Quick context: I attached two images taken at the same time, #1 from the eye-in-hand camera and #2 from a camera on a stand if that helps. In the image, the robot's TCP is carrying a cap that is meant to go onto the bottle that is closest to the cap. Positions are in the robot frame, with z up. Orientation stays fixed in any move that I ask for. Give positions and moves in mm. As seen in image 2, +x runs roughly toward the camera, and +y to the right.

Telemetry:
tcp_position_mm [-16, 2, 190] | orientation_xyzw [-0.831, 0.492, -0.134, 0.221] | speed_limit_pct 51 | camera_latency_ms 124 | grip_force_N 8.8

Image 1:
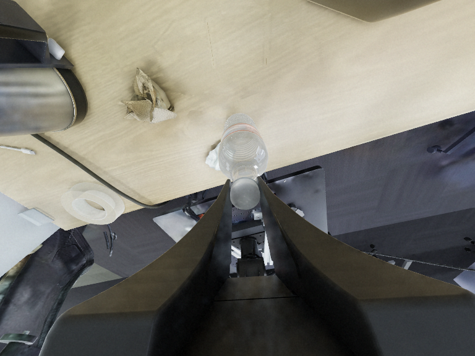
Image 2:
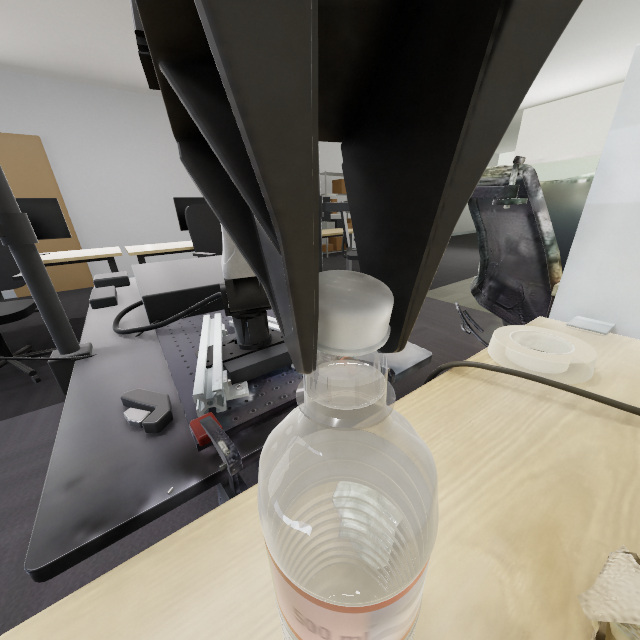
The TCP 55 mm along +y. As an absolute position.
[-16, 57, 190]
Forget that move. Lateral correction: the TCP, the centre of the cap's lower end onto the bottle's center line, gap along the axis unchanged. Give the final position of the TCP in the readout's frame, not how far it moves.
[-10, 3, 190]
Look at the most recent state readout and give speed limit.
51%
